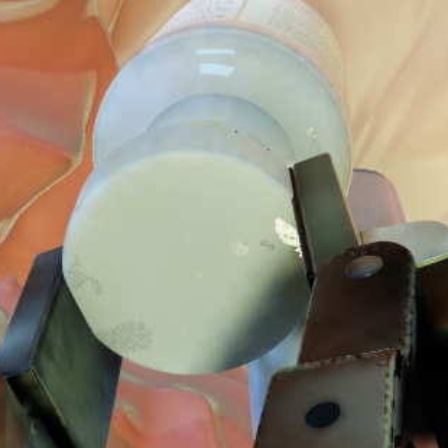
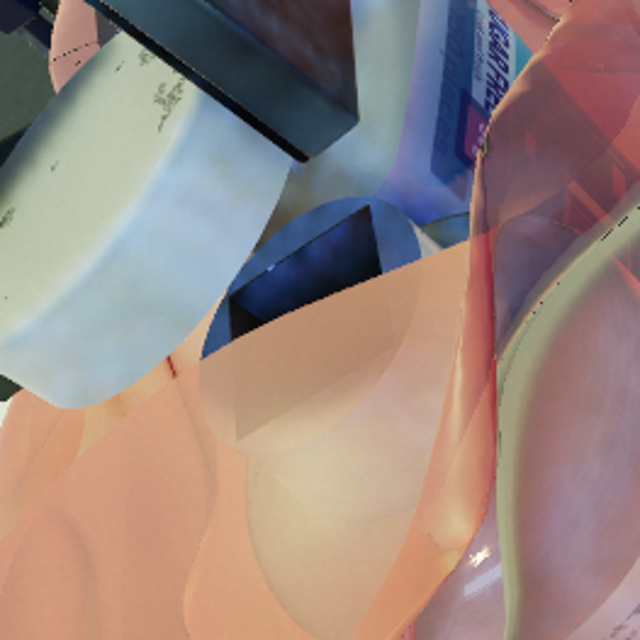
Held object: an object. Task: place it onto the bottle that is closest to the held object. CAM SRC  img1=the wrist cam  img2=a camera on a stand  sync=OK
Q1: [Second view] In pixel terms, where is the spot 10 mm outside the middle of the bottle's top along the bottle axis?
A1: (243, 271)
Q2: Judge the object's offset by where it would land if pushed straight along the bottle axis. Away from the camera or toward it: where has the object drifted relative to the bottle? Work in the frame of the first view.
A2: Toward it
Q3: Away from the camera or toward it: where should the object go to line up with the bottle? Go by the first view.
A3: Away from it
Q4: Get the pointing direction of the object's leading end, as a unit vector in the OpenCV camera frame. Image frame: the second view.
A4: [0.71, 0.57, 0.41]
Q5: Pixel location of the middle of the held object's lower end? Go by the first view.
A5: (192, 238)
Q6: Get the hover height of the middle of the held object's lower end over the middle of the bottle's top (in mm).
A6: 21.4 mm
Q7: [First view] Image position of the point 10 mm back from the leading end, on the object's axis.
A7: (190, 267)
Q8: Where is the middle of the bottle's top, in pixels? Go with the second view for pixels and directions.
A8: (304, 318)
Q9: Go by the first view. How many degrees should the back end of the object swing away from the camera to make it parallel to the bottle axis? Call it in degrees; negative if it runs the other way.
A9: 0
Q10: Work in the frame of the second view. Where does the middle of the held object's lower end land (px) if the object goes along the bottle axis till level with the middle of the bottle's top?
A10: (298, 331)
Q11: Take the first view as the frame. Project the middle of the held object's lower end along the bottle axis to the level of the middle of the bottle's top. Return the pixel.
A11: (209, 192)
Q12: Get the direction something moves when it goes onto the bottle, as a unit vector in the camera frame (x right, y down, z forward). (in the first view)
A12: [0.10, -0.41, 0.91]
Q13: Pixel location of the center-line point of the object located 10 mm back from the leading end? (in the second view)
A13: (81, 172)
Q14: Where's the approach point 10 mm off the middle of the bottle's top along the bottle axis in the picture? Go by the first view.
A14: (199, 220)
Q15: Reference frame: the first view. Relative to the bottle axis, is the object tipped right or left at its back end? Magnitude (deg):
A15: Right, 7 deg
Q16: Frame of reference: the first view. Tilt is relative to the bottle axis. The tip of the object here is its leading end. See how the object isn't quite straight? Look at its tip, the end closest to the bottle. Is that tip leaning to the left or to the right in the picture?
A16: Left
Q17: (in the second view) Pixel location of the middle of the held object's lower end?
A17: (160, 227)
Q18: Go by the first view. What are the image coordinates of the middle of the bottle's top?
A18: (206, 199)
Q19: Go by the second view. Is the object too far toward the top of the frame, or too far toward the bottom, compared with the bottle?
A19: Too far toward the bottom
